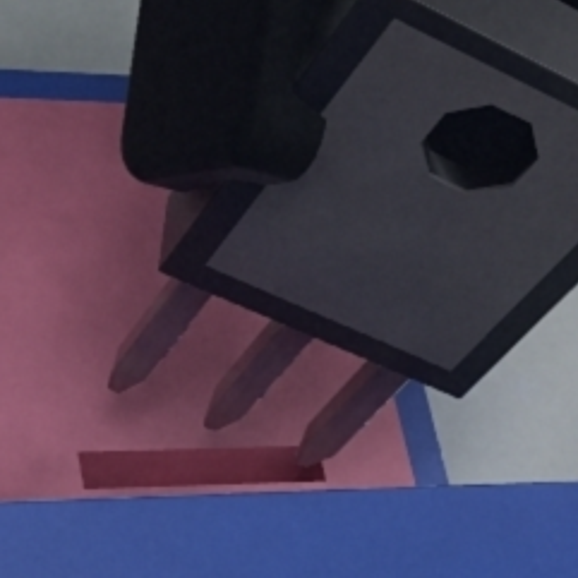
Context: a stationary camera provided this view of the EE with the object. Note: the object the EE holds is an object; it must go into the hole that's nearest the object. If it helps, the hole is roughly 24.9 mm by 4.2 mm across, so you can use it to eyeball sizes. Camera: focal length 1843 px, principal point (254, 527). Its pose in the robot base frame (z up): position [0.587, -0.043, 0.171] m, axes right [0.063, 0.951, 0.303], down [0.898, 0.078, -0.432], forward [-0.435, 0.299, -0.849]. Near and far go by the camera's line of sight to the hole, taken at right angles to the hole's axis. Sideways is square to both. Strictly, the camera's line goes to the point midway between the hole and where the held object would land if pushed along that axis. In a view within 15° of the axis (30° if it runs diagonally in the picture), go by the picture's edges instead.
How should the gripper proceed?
Tilt the object's tail end 7.1° left and 11.0° to the near side, pivoting on its leading end. Turn it 18.3° counterclockwise, as seen from its tail end. Shift the object 1.7 mm right and 0.8 mm to the near side. Then slide it straight in.

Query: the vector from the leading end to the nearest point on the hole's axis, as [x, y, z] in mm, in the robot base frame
[1.5, 1.1, 0.0]

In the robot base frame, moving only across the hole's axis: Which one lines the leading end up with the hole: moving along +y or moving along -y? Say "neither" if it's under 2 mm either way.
neither

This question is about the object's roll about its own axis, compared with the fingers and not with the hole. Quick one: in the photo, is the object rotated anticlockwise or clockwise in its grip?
It's rotated clockwise in its grip.

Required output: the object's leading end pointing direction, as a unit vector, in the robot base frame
[0.10, -0.20, -0.97]

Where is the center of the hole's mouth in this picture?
(204, 467)

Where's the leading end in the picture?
(209, 425)

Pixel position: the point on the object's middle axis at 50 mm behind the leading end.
(516, 66)

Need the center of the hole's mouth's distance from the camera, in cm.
17.9 cm

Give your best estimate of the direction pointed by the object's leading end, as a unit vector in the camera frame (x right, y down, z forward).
[-0.48, 0.50, 0.72]

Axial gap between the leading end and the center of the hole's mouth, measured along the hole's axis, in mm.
5.4 mm

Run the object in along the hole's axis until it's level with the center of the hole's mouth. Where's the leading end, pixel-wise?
(193, 452)
